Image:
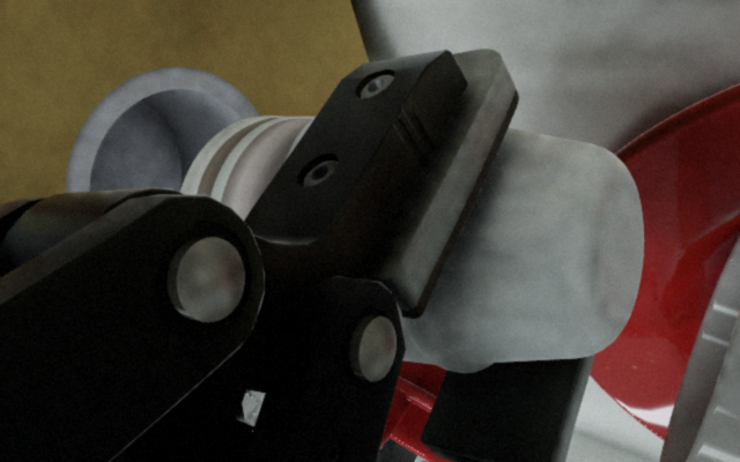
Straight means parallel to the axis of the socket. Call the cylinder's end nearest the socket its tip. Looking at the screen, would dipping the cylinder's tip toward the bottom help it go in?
No
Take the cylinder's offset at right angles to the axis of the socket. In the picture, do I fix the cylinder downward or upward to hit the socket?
Fix it upward in the picture.
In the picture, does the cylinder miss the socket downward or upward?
It misses downward in the picture.
